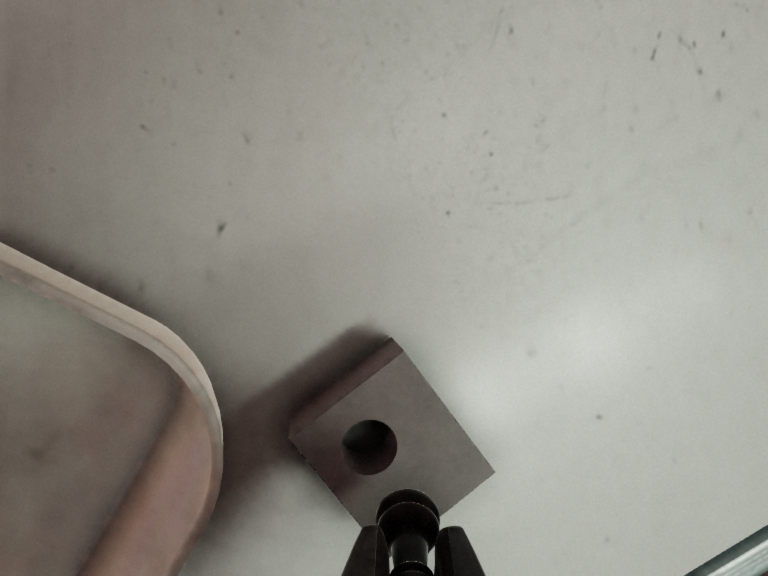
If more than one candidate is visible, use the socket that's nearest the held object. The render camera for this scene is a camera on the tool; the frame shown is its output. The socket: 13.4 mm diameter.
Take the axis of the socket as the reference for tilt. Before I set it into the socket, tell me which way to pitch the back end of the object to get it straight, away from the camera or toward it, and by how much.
Toward the camera by 8°
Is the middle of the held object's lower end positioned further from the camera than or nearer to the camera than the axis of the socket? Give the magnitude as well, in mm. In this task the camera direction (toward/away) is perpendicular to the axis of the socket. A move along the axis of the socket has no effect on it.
8.1 mm further
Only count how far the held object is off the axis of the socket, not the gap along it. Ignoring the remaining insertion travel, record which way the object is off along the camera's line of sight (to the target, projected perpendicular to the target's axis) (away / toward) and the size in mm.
Away, 8.1 mm
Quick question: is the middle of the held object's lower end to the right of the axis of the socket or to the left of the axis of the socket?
right
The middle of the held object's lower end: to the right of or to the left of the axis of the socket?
right
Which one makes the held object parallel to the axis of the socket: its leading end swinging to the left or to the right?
left
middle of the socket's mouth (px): (369,447)
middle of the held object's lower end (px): (407,514)
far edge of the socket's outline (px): (378,473)
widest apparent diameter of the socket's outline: 58 px
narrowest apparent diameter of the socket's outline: 54 px
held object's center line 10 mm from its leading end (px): (409,551)
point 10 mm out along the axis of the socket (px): (374,464)
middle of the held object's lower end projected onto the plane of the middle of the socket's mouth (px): (392,474)
